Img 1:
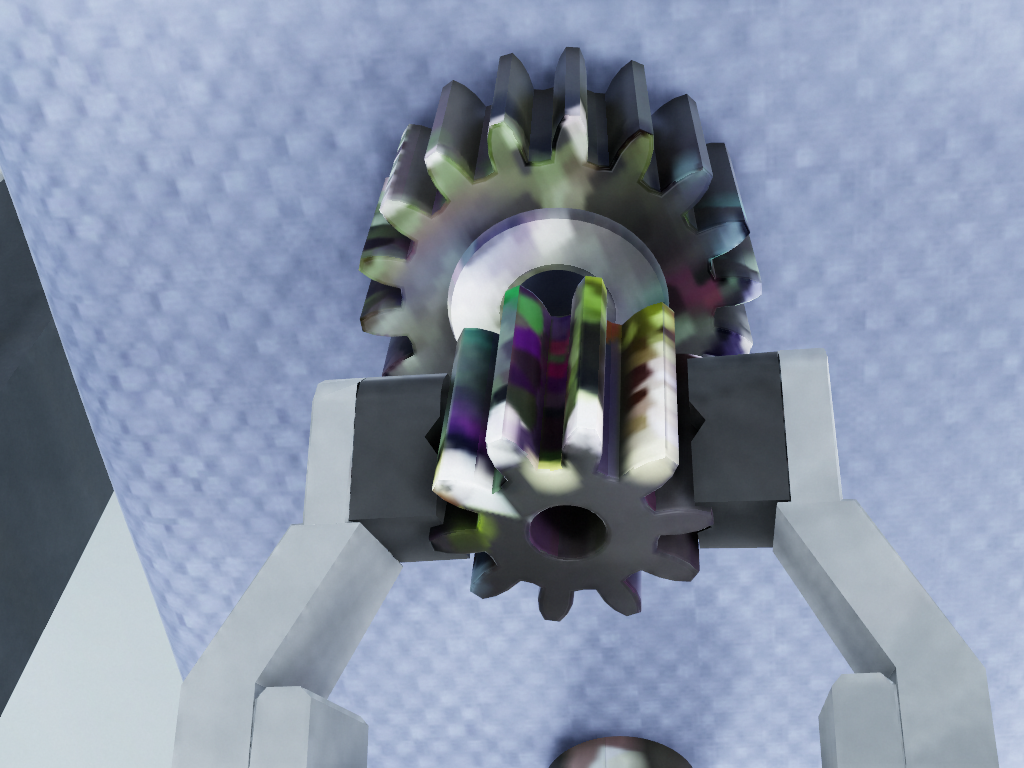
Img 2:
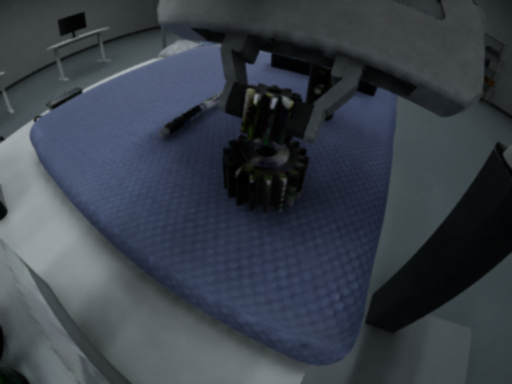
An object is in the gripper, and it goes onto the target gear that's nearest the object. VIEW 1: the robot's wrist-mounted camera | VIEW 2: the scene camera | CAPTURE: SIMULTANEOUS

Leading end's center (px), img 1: (577, 376)
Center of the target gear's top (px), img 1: (557, 316)
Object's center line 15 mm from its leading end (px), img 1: (571, 465)
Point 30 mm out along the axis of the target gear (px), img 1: (554, 462)
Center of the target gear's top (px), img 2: (266, 149)
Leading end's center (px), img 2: (266, 133)
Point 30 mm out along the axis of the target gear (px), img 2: (270, 101)
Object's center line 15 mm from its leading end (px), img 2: (271, 108)
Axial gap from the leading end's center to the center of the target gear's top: 8.7 mm
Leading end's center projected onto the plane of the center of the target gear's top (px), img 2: (265, 145)
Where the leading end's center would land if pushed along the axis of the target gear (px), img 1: (577, 338)
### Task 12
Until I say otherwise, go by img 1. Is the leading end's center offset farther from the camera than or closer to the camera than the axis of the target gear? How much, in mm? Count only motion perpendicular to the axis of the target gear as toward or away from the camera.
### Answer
3.2 mm farther
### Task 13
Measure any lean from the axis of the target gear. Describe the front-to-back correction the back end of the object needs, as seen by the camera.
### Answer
Leaning toward the camera
